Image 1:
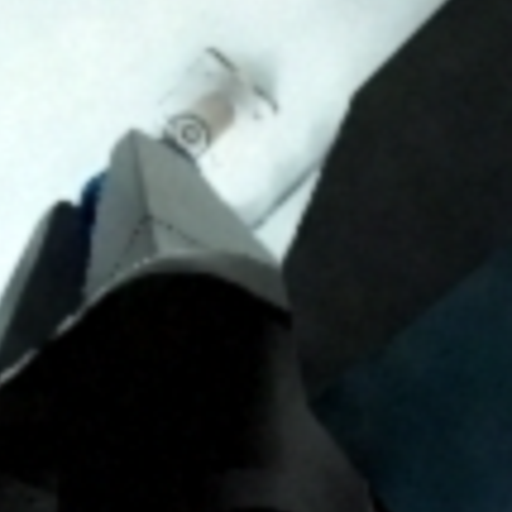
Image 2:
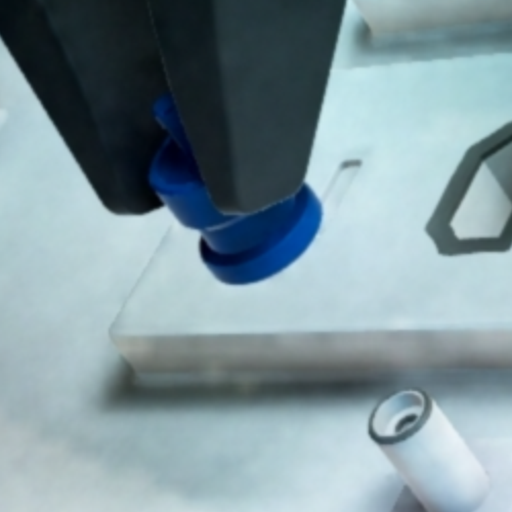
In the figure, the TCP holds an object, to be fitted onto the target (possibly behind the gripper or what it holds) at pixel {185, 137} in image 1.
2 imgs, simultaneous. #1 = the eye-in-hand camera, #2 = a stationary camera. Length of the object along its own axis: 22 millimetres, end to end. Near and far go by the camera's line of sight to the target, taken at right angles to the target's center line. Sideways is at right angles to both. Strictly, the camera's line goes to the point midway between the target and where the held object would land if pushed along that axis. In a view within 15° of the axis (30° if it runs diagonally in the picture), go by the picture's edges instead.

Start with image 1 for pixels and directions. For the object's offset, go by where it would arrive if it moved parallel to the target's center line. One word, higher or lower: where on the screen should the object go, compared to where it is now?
lower
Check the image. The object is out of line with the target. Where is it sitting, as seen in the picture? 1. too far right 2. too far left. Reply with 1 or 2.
1
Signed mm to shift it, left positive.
5 mm
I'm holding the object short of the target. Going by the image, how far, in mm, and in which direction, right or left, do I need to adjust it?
5 mm, left
